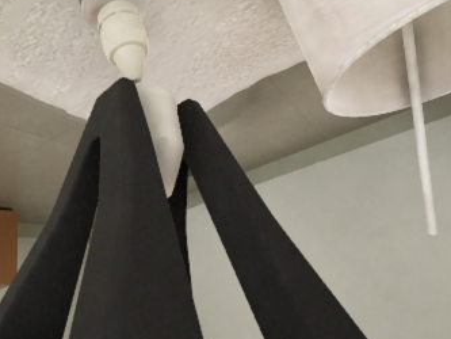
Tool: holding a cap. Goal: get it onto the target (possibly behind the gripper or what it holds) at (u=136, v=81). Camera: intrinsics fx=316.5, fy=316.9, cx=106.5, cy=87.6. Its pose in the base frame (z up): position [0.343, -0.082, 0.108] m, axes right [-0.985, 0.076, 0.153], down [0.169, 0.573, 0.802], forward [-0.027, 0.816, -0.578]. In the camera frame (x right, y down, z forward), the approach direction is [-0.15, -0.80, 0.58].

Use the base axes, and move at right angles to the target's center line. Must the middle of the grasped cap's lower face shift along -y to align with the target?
yes
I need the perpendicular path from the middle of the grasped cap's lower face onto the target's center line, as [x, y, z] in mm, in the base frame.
[0.4, -5.4, 0.0]
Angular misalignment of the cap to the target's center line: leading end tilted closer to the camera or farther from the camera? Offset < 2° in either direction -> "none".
none
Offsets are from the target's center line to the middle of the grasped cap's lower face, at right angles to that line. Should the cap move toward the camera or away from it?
toward
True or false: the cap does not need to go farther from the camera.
True
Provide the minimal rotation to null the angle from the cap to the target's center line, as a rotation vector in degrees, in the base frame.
[1, -6, 0]
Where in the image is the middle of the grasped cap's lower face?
[140, 103]
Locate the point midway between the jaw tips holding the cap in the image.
[147, 97]
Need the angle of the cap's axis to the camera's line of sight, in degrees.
59°
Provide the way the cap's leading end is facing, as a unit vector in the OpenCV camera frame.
[-0.05, -0.82, 0.56]
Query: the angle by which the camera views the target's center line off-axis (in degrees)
55°
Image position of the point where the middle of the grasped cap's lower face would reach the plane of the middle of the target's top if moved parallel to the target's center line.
[137, 91]
